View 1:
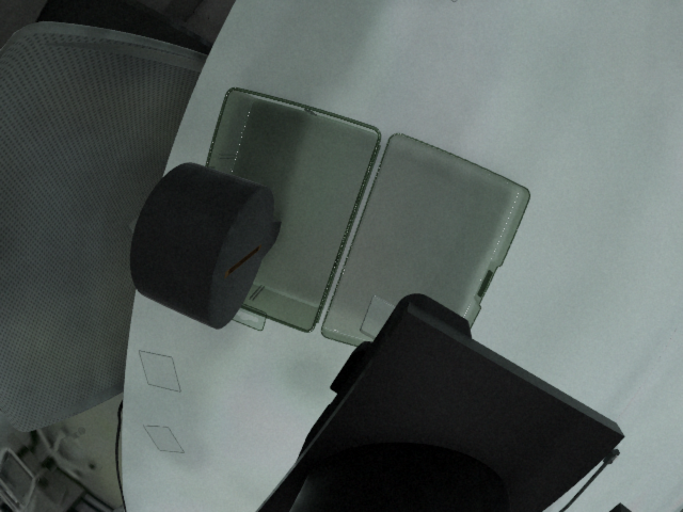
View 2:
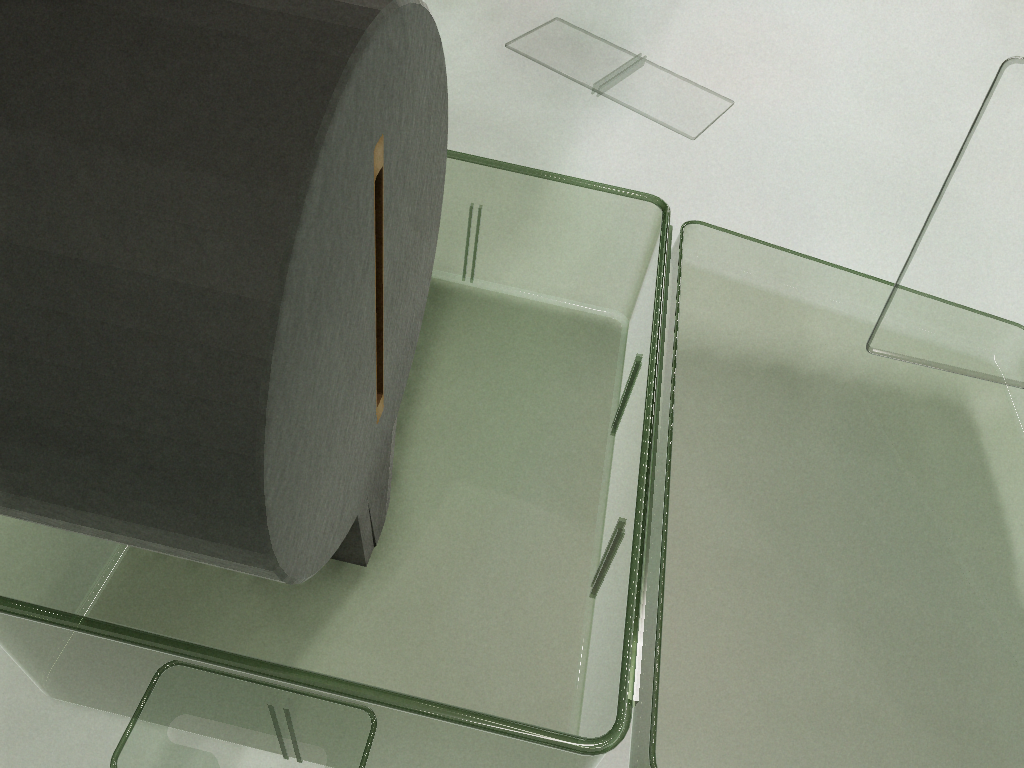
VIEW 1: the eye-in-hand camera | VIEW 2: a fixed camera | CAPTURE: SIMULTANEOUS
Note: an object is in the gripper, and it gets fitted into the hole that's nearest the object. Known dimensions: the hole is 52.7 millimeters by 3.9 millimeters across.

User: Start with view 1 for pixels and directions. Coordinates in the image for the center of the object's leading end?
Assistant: (367, 310)
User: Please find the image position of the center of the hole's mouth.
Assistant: (245, 259)
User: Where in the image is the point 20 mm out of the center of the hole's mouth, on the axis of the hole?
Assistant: (273, 269)
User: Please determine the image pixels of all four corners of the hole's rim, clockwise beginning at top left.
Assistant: (229, 269), (259, 245), (258, 250), (228, 275)
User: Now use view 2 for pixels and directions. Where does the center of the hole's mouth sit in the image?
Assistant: (379, 303)
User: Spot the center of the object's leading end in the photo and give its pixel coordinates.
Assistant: (923, 226)
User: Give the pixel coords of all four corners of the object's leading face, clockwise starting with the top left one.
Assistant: (1005, 53), (1006, 59), (863, 353), (863, 347)
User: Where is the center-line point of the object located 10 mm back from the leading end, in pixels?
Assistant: (996, 240)
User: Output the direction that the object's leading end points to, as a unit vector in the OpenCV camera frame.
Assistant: [-0.94, -0.25, 0.22]
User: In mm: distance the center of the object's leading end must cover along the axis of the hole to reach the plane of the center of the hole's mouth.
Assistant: 80.5 mm
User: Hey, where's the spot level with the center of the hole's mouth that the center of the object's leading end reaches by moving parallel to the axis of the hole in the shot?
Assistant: (398, 112)
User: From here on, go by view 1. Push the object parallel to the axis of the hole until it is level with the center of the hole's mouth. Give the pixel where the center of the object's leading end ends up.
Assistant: (228, 259)
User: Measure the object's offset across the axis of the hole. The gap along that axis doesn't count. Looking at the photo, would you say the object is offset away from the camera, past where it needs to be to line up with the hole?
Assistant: No
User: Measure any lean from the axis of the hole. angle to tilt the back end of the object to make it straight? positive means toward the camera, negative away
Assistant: -3°
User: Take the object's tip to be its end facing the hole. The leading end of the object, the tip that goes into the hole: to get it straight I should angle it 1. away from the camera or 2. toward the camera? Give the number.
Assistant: 2
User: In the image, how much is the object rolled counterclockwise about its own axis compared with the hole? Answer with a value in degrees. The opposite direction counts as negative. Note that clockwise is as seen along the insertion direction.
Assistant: -1
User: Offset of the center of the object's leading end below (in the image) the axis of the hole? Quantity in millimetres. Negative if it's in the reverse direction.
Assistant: 3.7
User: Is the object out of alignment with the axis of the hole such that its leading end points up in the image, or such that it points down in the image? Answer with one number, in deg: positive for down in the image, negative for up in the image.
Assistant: -10
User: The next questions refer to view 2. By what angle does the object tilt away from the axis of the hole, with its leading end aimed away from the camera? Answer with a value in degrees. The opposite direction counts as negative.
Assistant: 11
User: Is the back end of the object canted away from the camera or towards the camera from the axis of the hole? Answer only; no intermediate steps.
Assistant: towards
